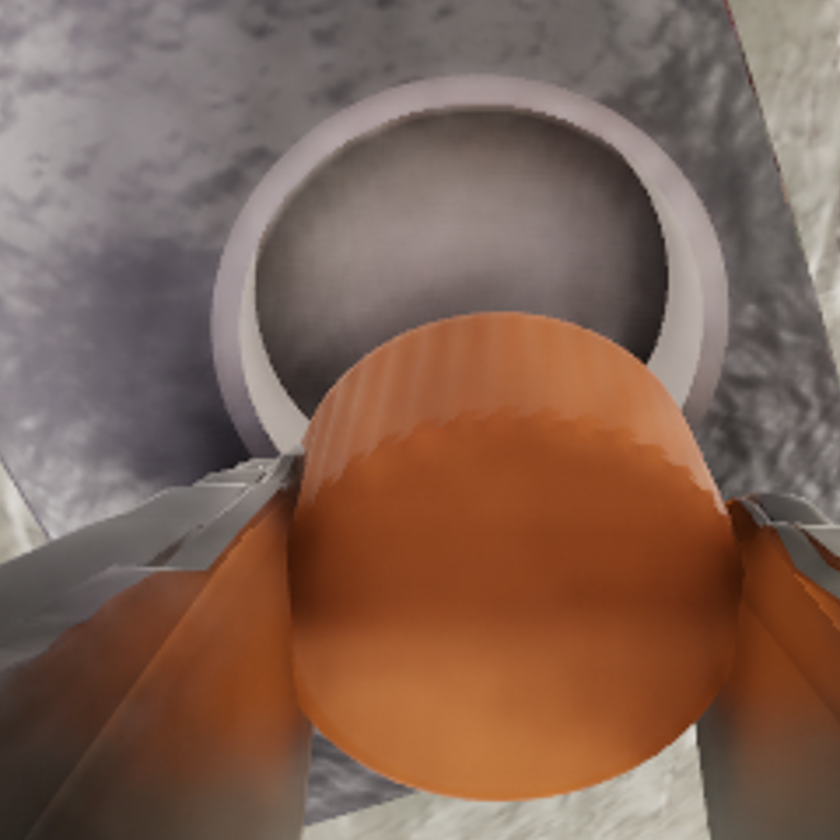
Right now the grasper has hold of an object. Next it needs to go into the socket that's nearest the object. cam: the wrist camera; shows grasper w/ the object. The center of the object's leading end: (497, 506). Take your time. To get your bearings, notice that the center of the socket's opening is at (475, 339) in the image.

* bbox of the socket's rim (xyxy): [241, 105, 702, 539]
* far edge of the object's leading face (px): (536, 663)

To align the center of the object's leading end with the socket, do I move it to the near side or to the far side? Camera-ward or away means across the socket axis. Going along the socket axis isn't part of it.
near side

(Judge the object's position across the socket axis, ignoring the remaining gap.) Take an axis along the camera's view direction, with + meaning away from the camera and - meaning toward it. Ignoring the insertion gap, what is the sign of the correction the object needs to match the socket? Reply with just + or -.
-
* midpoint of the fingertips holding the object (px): (505, 436)
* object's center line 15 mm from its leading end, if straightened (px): (527, 635)
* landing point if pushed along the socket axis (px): (494, 492)
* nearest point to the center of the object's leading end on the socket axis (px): (478, 350)
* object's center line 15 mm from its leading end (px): (511, 634)

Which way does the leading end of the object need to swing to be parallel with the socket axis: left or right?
left

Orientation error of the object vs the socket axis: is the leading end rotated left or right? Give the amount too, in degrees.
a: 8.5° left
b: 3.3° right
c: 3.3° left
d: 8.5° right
b
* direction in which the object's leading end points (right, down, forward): [-0.10, -0.29, 0.95]
